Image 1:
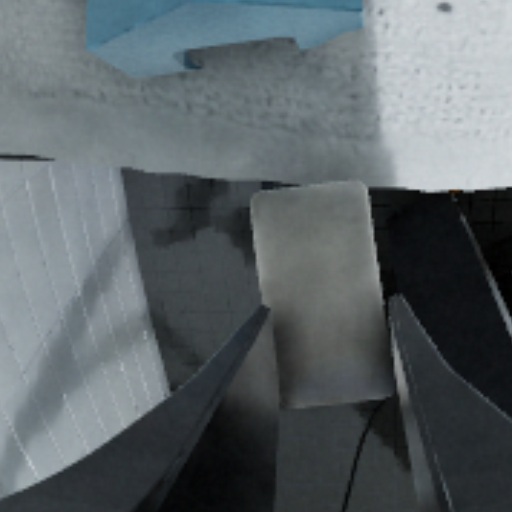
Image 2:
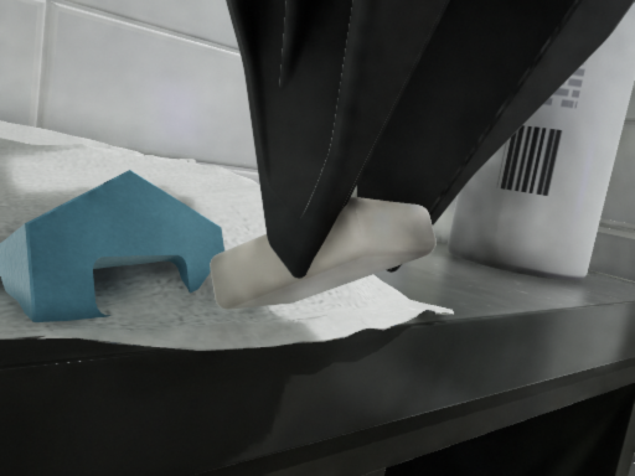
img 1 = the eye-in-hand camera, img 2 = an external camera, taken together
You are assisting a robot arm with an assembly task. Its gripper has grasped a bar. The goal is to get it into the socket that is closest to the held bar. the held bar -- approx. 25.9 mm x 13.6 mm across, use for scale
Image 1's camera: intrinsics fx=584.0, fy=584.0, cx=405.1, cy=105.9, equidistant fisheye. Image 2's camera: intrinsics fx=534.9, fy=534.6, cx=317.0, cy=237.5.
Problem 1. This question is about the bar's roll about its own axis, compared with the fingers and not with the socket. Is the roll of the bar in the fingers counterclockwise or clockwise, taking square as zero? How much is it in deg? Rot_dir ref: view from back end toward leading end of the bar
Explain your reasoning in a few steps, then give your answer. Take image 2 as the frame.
Across its leading end, its midline runs from (245, 257) to (254, 306)
Square in the fingers, that would run from (245, 257) to (254, 306)
So it's rolled about 0°
Final answer: 0°
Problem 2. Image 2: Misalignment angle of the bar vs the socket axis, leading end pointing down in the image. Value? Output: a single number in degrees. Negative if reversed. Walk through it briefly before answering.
Leading end at (249, 281)
30 mm back along its center line: (334, 248)
If it were straight, that would be at (334, 255)
The difference has a component of 5.9 px up in the image
At about 4.65 px/mm, that's 5.9 / 4.65 = 1.3 mm
Its back end leans asin(1.3 / 30) = 2° that way, so its leading end points down in the image
Final answer: 2
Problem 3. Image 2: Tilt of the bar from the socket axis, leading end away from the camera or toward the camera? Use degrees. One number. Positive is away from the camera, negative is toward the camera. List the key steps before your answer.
Leading end at (249, 281)
30 mm back along its center line: (334, 248)
If it were straight, that would be at (334, 255)
The difference has a component of 2.4 px away from the camera
At about 3.09 px/mm, that's 2.4 / 3.09 = 0.8 mm
Its back end leans asin(0.8 / 30) = 2° that way, so its leading end points toward the camera
Final answer: -2
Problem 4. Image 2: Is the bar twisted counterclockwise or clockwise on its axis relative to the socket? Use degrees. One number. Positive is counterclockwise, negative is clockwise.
-1
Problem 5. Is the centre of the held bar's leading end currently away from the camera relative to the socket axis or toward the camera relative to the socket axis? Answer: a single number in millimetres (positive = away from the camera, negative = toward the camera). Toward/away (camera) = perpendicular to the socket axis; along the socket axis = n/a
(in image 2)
10.6
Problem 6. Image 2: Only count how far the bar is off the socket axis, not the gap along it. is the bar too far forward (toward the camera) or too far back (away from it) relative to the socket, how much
too far back, 10.6 mm
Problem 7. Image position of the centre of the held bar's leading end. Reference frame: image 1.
(308, 186)
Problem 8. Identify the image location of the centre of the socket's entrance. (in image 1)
(236, 53)
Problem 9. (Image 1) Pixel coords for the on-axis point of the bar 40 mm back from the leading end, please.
(334, 365)
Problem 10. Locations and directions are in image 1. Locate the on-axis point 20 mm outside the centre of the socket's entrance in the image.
(243, 143)
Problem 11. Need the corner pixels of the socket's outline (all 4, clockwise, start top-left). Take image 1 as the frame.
(166, 52), (293, 34), (303, 55), (188, 70)
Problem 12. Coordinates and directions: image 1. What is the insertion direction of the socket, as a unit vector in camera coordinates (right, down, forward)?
[-0.13, -0.98, 0.18]
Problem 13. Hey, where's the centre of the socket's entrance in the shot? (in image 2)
(144, 283)
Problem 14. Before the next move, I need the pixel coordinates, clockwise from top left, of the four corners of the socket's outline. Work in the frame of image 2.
(91, 256), (185, 254), (192, 306), (97, 316)
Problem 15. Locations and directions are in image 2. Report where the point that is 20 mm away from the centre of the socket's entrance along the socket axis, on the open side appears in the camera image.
(182, 268)
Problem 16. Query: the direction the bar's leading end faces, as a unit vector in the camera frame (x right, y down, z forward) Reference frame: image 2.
[-0.69, 0.29, 0.66]
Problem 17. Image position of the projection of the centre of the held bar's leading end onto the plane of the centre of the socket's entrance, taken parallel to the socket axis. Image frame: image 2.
(186, 301)
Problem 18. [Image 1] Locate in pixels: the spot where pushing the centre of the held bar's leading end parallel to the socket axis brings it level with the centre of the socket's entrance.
(295, 54)
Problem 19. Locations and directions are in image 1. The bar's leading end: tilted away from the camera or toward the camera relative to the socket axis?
away
